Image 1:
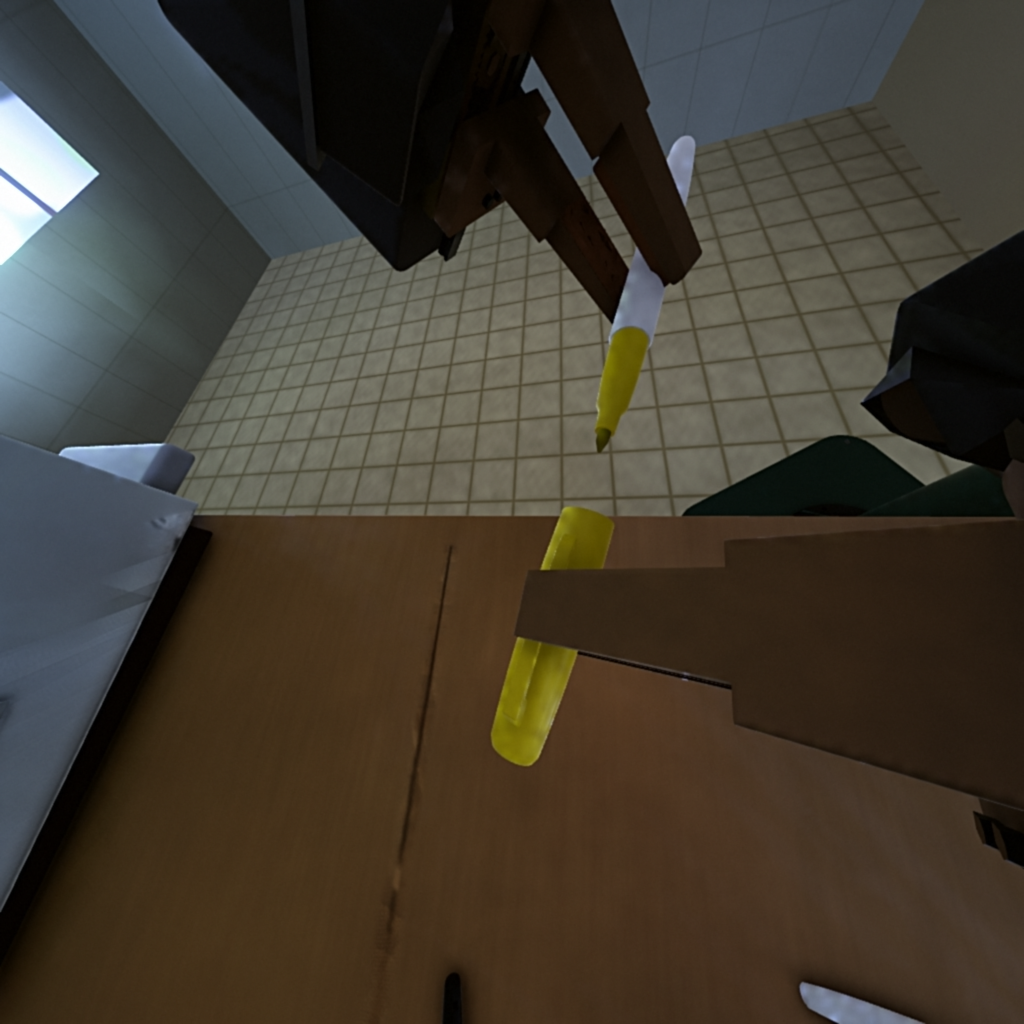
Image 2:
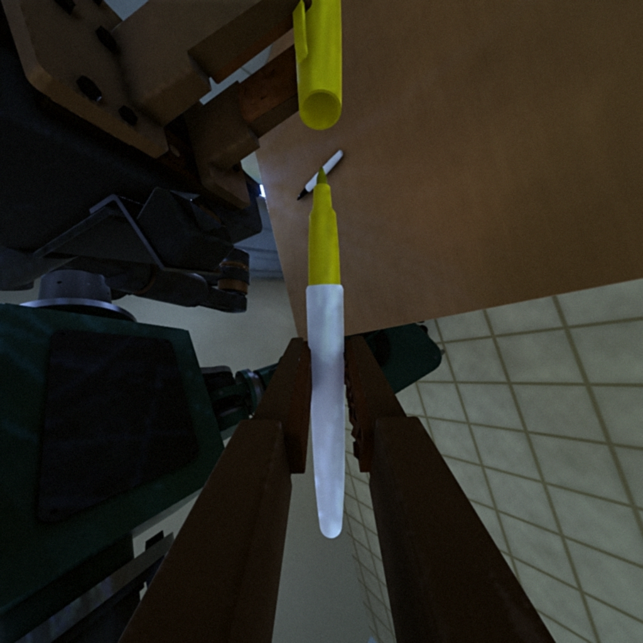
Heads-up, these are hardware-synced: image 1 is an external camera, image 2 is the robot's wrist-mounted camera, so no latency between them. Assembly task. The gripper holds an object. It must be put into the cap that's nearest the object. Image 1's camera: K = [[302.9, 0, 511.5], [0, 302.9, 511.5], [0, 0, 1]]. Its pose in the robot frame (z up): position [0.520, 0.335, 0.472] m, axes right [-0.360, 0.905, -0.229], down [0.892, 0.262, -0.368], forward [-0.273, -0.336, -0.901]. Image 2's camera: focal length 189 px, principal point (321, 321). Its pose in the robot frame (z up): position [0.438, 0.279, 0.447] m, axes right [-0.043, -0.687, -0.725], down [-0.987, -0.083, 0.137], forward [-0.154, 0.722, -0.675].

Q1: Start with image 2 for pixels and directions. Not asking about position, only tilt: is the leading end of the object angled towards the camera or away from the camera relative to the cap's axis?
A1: Away
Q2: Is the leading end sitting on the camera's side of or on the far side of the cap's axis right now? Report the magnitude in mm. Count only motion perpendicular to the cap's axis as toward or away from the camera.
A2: 3.2 mm to the camera's side
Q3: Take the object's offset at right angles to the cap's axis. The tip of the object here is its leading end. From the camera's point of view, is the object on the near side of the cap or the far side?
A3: The near side.
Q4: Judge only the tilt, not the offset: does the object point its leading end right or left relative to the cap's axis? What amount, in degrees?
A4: 0°
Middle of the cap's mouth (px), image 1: (587, 518)
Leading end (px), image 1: (599, 451)
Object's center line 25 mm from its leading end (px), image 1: (620, 373)
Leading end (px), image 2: (321, 168)
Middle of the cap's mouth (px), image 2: (320, 111)
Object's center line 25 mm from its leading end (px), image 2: (323, 251)
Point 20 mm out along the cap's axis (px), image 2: (322, 182)
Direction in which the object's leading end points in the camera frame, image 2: [-0.03, -1.00, -0.09]
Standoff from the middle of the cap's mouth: 17.7 mm
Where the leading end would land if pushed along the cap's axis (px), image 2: (319, 101)
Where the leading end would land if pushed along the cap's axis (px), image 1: (578, 512)
